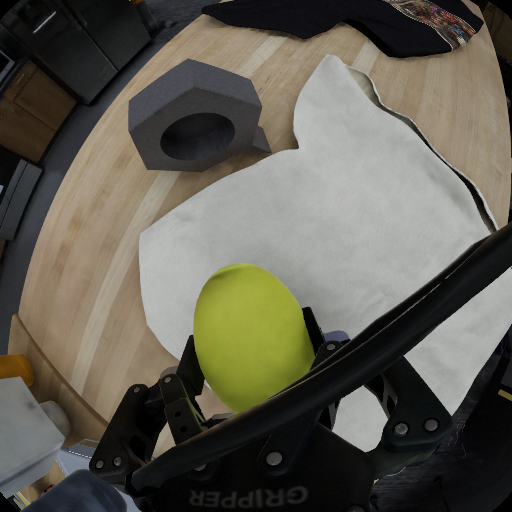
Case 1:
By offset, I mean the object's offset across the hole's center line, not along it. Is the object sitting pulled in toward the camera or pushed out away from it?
Pulled in toward the camera, 14.1 mm.

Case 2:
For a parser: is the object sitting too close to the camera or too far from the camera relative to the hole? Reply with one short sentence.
It is too close to the camera.
